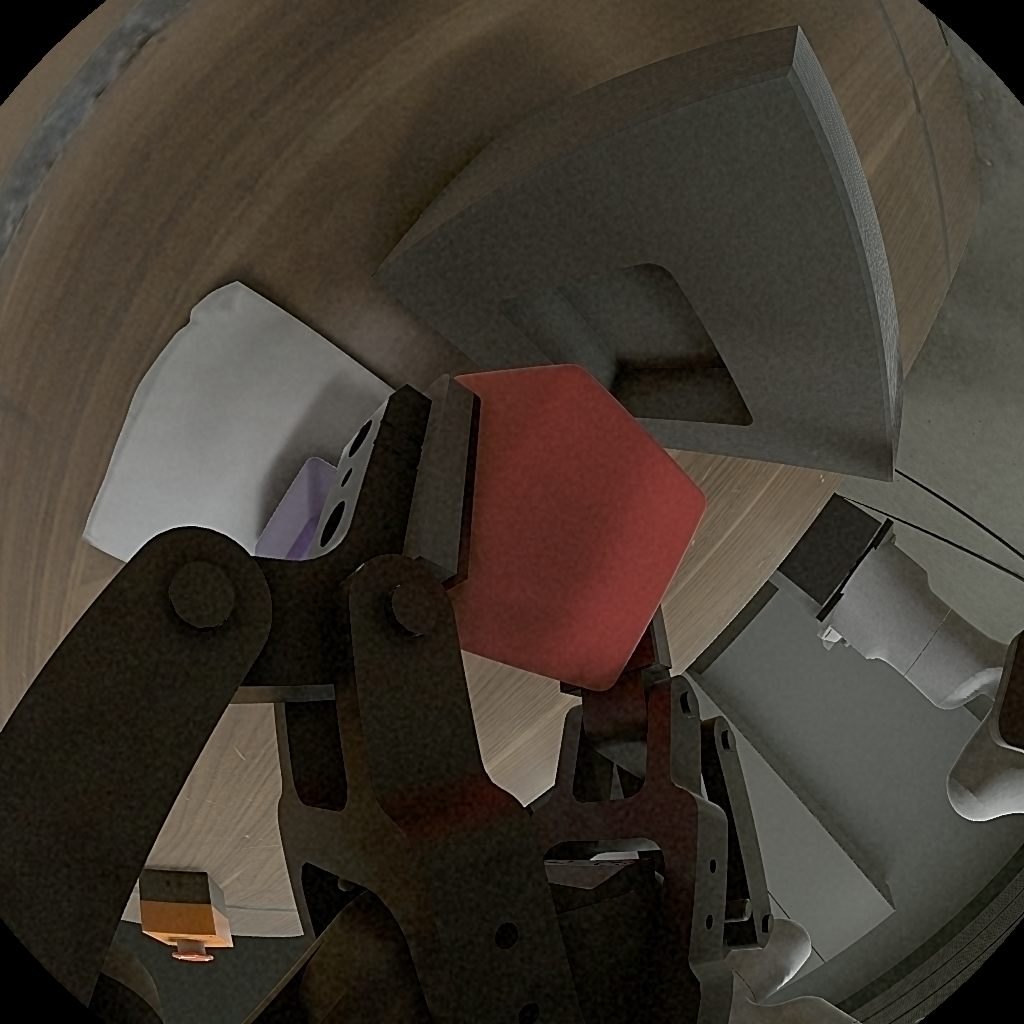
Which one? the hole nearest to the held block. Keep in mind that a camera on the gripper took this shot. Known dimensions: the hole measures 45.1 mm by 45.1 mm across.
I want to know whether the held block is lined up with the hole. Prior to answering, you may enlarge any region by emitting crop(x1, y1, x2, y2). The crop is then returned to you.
crop(320, 30, 890, 600)
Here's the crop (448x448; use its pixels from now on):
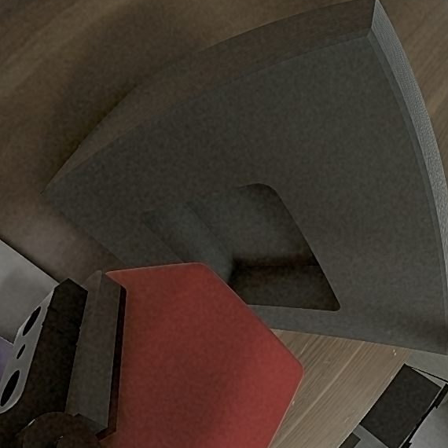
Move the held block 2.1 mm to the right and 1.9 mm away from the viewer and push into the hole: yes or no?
No. Swing the held block's back end 4° toward the viewer, pivoting on its leading end. Roll it 4° clockwise, as seen from its back end. Then make that move, and slide it straight in.
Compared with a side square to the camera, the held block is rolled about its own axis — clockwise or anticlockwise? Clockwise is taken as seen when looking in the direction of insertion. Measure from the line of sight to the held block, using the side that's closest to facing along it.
clockwise
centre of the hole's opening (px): [240, 258]
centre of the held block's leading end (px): [204, 313]
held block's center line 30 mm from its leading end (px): [144, 422]
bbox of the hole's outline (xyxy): [134, 180, 343, 312]
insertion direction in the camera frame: [0.45, -0.88, 0.14]
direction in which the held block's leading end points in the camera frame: [0.48, -0.87, 0.07]
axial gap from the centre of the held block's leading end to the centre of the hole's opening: 19.8 mm
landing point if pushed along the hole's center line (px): [234, 251]
